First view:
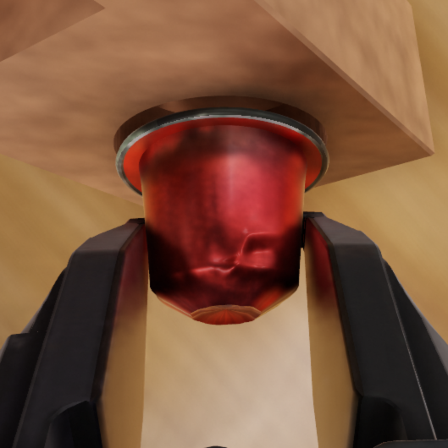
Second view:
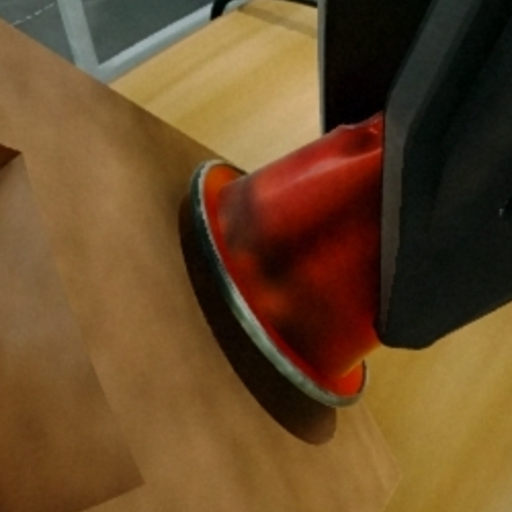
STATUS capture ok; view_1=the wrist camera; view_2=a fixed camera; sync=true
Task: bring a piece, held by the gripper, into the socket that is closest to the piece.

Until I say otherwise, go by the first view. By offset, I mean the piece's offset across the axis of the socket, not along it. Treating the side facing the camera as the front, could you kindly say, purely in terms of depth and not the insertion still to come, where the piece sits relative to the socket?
In front of it

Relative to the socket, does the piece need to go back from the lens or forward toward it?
Back from the lens, 3 mm.

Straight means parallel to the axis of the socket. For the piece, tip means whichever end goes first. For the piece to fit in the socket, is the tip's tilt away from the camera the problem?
Yes
